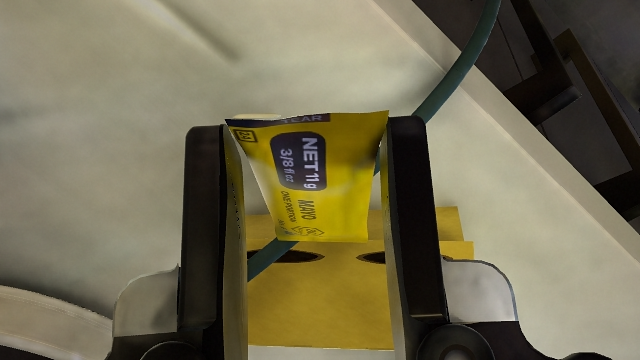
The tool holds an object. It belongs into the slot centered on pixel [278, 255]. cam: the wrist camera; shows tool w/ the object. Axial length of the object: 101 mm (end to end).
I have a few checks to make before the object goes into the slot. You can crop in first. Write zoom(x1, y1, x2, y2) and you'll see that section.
zoom(200, 20, 530, 350)
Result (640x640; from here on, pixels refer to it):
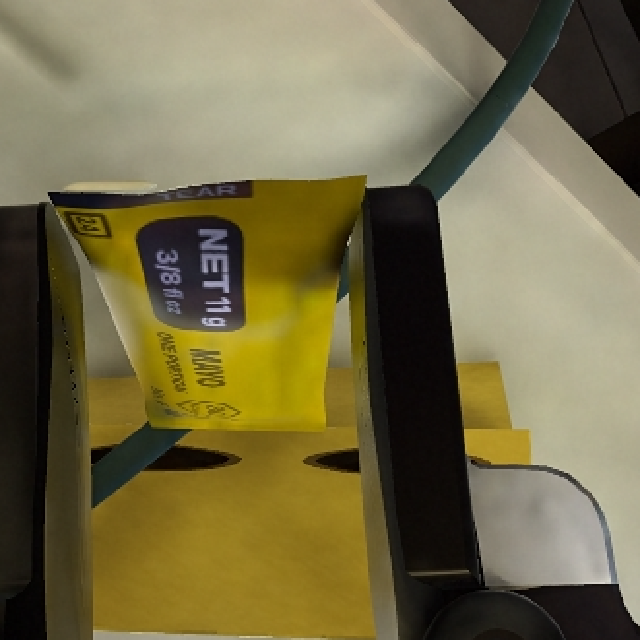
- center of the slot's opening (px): (152, 456)
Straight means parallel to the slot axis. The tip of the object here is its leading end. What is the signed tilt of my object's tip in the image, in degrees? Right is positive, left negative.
-6°
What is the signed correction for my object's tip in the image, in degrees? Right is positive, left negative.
6°
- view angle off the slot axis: 14 deg
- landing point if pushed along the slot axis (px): (256, 455)
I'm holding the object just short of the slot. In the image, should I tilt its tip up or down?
Up
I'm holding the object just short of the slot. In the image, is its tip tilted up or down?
Down
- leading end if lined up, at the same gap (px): (118, 429)
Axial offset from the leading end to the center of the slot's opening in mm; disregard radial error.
Can't tell exactly from nearly end-on: probably 21 to 45 mm. A look from the side would help.
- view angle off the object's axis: 13 deg
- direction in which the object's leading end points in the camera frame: [0.03, 0.32, 0.95]
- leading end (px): (237, 428)
